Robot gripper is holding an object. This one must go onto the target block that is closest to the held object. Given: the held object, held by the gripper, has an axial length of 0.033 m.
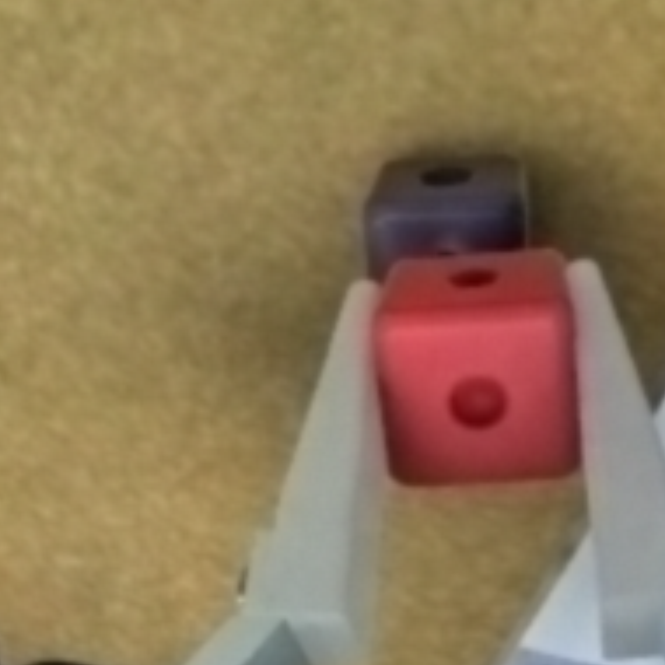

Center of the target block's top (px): (445, 279)
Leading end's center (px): (483, 331)
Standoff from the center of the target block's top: 15.8 mm
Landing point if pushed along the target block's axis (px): (486, 296)
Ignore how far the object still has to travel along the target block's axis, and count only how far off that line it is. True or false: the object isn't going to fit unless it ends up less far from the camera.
True
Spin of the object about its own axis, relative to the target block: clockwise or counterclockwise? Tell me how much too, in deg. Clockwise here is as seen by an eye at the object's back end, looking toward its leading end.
Counterclockwise, 2 deg
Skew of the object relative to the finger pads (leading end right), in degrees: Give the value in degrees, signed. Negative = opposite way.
0
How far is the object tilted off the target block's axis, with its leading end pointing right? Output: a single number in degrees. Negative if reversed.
0
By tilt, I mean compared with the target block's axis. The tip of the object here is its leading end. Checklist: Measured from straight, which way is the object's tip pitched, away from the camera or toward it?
The tip is pitched 7° away from the camera.
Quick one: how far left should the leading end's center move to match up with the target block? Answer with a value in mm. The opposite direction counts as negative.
9.0
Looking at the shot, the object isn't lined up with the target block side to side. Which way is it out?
Right
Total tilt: 7 deg
